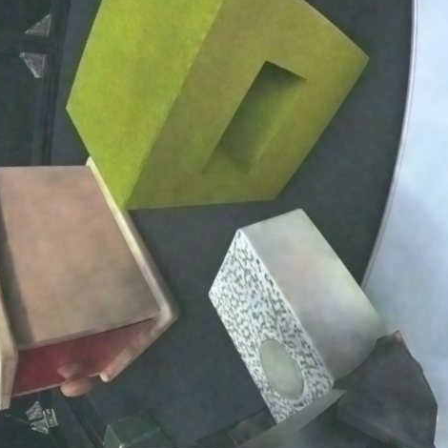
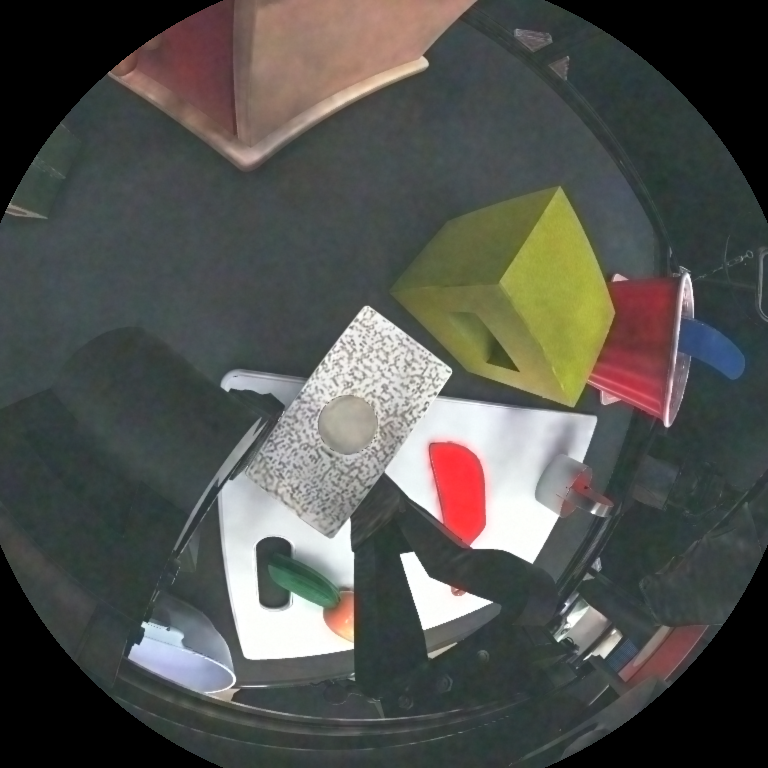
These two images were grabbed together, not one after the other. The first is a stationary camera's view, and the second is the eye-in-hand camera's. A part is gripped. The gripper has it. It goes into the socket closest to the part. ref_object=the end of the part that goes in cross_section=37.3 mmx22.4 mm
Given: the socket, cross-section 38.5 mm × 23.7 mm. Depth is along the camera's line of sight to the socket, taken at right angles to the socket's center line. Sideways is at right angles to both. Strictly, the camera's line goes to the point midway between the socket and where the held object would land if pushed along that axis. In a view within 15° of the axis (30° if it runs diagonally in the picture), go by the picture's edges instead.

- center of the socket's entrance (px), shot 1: (256, 125)
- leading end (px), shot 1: (251, 254)
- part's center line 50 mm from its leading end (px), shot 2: (322, 457)
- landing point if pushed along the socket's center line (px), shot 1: (208, 199)
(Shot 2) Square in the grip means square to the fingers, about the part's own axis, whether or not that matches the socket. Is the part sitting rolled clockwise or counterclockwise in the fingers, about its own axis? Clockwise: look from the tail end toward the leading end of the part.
counterclockwise
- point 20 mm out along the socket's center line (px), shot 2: (456, 378)
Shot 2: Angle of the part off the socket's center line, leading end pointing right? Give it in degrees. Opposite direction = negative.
-2.1
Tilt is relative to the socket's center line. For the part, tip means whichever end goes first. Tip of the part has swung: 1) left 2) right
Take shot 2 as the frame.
1
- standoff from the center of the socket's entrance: 24.6 mm
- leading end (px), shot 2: (402, 342)
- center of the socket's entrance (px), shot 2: (481, 341)
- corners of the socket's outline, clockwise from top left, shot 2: (439, 311), (475, 312), (521, 372), (485, 362)
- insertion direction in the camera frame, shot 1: [-0.45, -0.68, 0.58]
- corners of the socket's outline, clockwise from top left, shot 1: (265, 59), (308, 80), (248, 174), (199, 173)
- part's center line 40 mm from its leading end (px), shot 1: (321, 366)
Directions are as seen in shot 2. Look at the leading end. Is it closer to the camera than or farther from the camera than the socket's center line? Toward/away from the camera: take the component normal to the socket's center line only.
closer
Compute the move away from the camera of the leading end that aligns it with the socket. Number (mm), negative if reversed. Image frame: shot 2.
16.9
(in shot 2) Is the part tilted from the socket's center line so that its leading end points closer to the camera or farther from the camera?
farther
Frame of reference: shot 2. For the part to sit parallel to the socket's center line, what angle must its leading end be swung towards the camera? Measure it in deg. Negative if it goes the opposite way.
4.3
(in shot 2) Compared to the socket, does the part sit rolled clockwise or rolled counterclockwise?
counterclockwise
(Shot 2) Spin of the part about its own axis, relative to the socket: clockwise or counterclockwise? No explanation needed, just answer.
counterclockwise
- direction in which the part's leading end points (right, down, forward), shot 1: [-0.38, -0.69, 0.62]
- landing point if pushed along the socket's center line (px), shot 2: (440, 292)
